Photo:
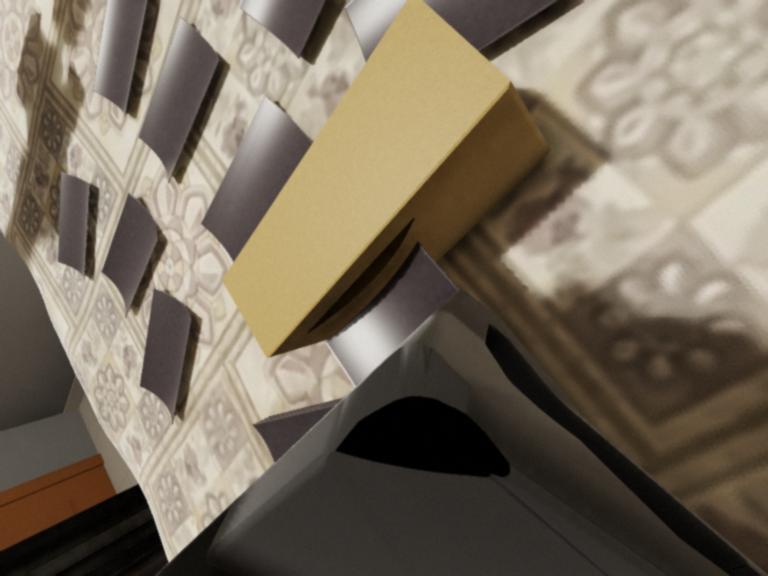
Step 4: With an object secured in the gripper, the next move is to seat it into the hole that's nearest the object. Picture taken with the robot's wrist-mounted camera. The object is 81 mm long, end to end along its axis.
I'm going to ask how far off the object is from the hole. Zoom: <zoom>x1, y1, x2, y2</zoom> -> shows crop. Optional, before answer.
<zoom>240, 130, 450, 340</zoom>
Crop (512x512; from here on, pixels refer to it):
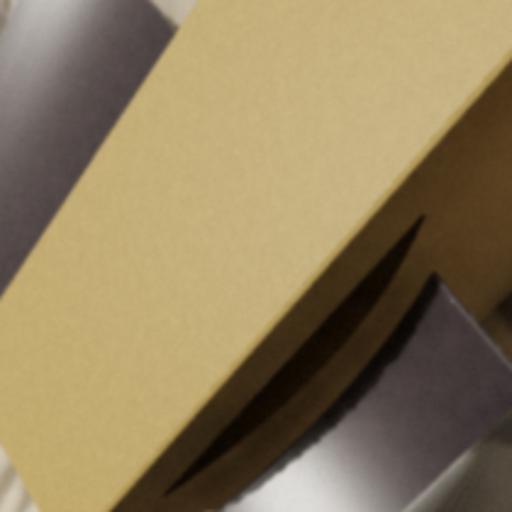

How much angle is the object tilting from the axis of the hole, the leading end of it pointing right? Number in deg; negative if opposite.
-1

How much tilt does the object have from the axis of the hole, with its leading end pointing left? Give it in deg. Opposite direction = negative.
+1
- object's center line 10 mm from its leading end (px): (366, 463)
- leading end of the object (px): (322, 403)
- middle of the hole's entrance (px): (301, 369)
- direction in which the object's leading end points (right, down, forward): [-0.58, -0.75, 0.32]

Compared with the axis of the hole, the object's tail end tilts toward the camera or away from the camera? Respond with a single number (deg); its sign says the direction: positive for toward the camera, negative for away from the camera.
+2

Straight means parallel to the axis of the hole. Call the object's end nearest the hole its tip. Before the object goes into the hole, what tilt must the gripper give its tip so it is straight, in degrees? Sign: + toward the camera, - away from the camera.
+2°

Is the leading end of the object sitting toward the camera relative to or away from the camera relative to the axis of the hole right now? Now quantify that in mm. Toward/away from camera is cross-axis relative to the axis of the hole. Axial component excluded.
6.4 mm away
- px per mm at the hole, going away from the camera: 2.6
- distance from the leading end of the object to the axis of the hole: 6.4 mm
